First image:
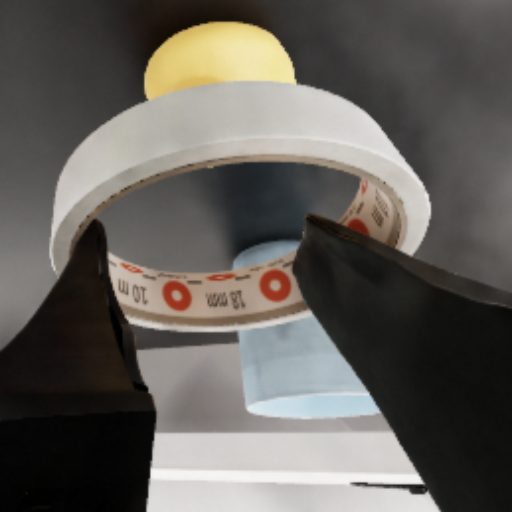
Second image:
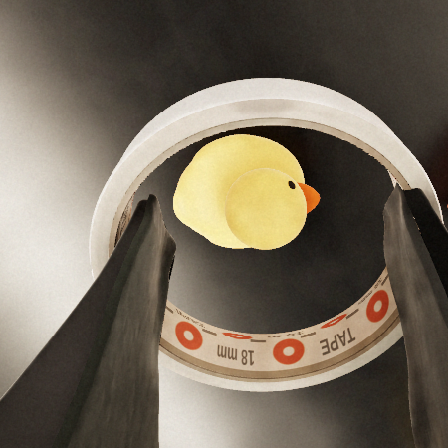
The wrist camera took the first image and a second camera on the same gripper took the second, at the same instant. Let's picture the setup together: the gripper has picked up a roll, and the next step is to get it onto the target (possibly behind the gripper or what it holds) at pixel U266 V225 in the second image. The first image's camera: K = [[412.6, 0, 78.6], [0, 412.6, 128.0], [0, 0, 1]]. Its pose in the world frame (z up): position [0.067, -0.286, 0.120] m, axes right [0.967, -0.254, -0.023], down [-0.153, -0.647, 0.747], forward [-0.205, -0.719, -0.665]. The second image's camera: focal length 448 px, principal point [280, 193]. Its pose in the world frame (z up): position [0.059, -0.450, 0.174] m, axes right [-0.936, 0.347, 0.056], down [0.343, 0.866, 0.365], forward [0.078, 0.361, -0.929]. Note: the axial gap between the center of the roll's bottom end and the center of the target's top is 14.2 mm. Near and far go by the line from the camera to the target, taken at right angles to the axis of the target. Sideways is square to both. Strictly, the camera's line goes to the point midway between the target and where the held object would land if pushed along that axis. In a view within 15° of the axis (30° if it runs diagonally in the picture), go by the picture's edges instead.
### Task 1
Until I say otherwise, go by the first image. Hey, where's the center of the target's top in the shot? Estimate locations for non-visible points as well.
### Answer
[208, 156]
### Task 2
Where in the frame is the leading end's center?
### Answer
[211, 205]
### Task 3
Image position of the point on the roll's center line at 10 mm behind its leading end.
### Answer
[218, 235]
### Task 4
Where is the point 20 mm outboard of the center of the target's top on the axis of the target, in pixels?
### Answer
[222, 216]
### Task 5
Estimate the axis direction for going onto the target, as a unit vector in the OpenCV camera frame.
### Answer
[0.02, -0.75, 0.66]
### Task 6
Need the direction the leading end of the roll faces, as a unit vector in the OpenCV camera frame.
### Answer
[0.03, -0.68, 0.74]
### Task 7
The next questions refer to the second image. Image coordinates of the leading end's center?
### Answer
[268, 233]
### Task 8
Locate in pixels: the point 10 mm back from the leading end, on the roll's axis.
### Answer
[270, 252]
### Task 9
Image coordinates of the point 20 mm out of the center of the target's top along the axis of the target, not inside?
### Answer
[267, 256]
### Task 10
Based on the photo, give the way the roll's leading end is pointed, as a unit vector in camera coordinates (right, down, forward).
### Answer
[-0.08, -0.45, 0.89]
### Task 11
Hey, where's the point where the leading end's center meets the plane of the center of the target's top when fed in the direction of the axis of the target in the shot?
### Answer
[267, 213]
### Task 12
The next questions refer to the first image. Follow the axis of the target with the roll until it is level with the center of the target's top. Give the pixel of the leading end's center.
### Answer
[202, 165]
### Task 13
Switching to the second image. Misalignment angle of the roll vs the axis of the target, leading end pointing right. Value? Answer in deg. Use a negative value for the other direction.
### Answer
-1
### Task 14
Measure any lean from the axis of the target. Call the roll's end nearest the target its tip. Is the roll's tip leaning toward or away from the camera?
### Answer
It's leaning toward the camera.
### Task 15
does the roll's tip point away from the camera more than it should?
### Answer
no
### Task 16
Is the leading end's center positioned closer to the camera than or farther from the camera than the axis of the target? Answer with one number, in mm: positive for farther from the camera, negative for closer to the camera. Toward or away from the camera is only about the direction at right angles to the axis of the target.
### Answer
-4.3
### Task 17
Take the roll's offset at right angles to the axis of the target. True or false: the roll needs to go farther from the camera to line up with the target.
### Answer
True
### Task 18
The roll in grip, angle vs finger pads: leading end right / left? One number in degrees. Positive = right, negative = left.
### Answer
-4
